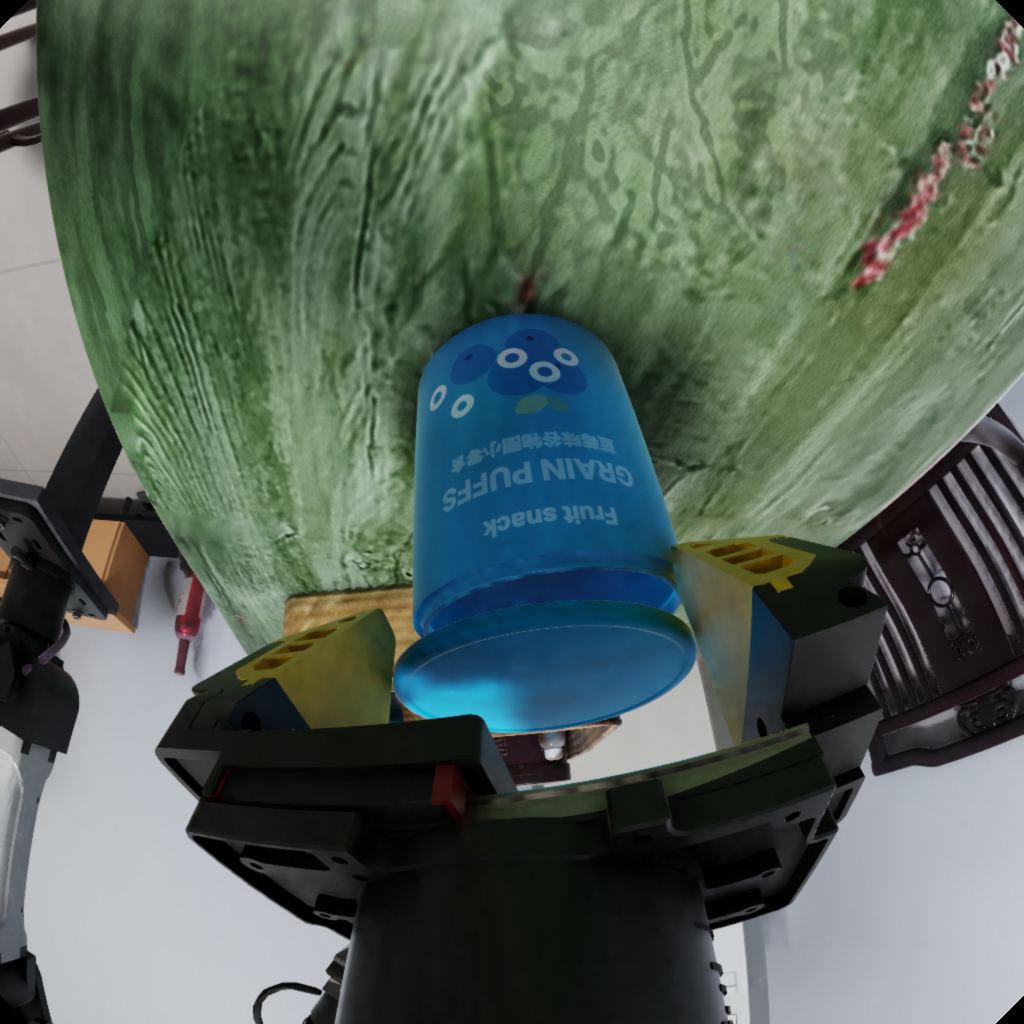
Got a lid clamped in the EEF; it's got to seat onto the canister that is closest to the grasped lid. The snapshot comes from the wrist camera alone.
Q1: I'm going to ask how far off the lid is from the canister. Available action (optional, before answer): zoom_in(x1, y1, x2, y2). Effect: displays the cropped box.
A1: zoom_in(330, 470, 830, 970)
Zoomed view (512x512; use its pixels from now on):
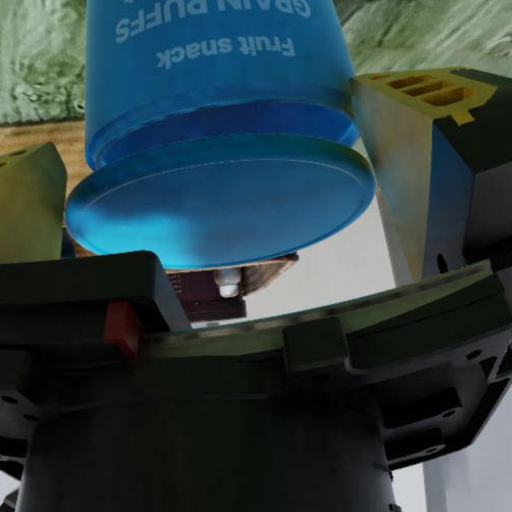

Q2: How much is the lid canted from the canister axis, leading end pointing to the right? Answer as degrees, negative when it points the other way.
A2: 0

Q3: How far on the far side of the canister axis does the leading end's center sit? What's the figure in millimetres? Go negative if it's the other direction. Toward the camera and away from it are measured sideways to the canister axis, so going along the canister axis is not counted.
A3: 1.7

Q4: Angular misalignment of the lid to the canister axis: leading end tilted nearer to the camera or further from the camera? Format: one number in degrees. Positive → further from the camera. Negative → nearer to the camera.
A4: 8

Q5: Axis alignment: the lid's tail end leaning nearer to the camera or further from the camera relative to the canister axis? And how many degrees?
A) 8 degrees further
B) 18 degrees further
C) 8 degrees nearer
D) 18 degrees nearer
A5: C
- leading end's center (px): (221, 212)
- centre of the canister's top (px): (229, 160)
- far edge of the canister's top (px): (233, 195)
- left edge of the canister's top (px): (99, 176)
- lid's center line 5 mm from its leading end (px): (223, 226)
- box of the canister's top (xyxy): [94, 99, 360, 198]
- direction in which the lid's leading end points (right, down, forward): [-0.07, -0.75, 0.66]
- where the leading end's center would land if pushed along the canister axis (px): (215, 164)
